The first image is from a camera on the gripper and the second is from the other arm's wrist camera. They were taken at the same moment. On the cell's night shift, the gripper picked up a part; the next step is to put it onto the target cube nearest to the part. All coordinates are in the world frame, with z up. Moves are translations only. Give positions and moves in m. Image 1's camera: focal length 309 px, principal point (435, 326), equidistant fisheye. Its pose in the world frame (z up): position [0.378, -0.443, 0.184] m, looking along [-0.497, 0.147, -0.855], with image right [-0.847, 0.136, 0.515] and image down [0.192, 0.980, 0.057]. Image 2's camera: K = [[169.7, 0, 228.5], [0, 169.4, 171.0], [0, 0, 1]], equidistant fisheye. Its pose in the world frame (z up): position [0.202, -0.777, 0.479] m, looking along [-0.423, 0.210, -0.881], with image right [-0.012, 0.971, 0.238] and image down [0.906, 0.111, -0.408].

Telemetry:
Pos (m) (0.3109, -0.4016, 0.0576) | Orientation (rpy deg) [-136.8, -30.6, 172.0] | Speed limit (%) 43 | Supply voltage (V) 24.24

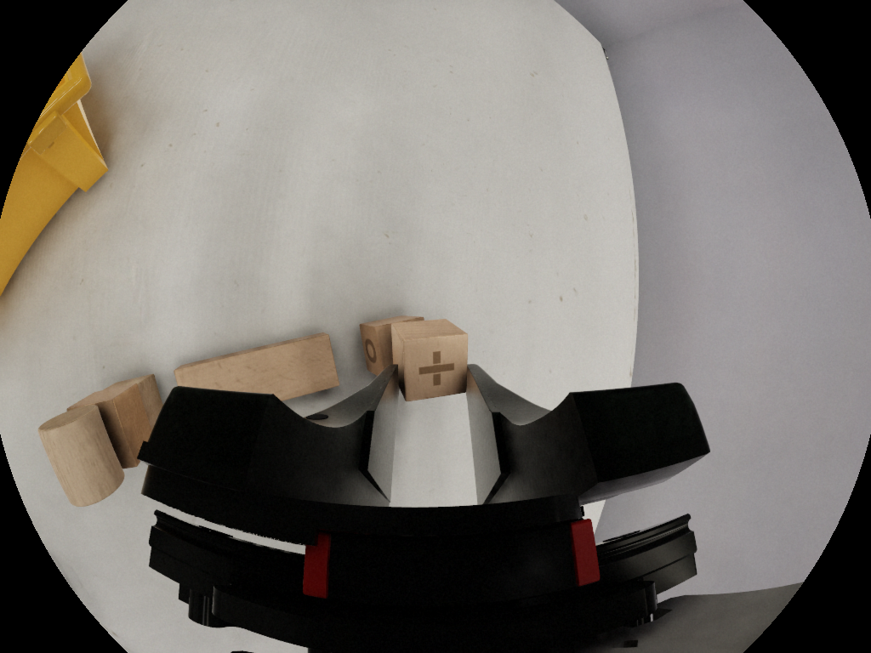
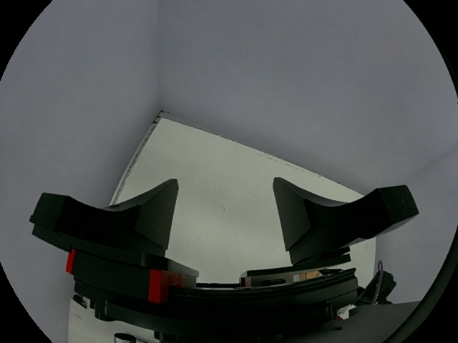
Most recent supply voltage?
24.24 V
